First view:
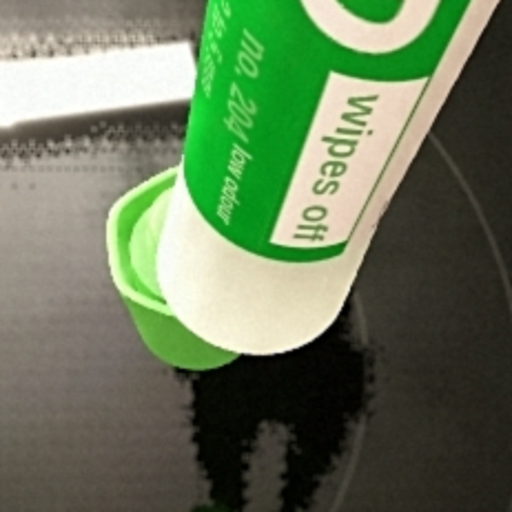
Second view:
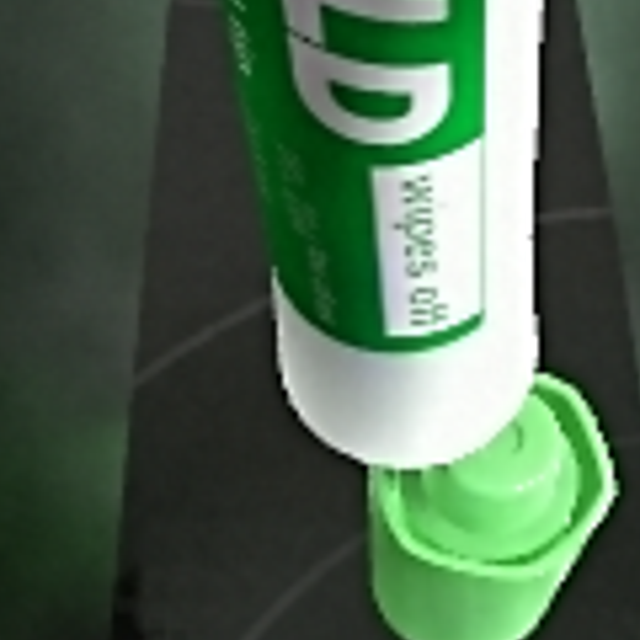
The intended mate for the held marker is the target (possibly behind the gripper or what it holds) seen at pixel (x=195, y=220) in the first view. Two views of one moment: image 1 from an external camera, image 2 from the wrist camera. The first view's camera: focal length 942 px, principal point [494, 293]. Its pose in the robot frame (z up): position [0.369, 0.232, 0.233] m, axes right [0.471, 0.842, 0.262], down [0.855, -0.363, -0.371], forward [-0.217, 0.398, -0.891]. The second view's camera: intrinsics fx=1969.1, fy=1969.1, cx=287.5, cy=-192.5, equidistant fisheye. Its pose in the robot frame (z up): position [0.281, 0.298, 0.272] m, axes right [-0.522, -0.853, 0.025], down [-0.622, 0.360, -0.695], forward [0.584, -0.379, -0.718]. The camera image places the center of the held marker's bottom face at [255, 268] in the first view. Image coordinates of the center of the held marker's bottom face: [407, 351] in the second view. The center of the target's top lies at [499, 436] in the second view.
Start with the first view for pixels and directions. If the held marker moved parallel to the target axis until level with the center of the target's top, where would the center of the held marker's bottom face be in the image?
[254, 279]
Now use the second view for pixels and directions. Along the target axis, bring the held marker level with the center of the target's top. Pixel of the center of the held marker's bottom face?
[404, 369]
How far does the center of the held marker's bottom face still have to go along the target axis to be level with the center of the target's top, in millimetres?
2.9 mm
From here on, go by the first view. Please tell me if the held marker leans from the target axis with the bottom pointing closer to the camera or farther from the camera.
closer
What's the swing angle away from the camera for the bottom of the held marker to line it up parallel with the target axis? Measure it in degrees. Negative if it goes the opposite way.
+3.2
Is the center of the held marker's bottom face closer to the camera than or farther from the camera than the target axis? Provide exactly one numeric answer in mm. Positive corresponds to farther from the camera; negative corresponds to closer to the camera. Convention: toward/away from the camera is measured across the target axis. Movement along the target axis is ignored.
-6.6
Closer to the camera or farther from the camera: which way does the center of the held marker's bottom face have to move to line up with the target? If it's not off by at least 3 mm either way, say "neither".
farther
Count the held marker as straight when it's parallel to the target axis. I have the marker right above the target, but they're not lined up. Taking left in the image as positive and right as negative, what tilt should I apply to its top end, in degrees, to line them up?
6.5°
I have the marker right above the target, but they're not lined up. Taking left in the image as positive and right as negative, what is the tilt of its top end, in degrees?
-6.5°
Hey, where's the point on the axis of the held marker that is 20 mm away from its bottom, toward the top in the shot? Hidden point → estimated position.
[291, 164]
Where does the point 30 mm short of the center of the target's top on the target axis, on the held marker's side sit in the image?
[187, 48]
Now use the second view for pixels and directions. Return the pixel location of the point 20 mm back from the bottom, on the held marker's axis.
[398, 227]
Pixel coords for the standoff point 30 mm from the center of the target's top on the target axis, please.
[554, 225]
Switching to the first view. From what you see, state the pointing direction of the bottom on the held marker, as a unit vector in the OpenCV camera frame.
[-0.36, 0.42, 0.83]
